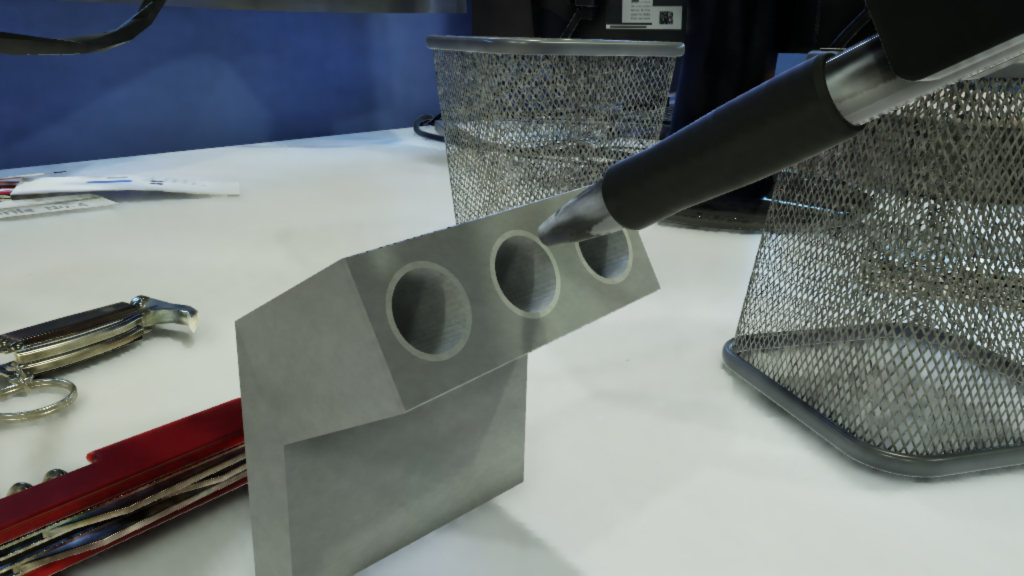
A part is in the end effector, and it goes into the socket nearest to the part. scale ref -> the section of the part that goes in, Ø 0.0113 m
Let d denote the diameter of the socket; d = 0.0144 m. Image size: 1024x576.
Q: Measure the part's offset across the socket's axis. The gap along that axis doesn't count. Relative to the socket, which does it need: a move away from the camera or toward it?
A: toward

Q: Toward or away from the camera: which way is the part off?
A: Away from the camera

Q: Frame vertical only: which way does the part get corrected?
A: Toward the bottom

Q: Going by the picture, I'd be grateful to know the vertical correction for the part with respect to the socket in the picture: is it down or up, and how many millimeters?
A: Down, 4.9 mm
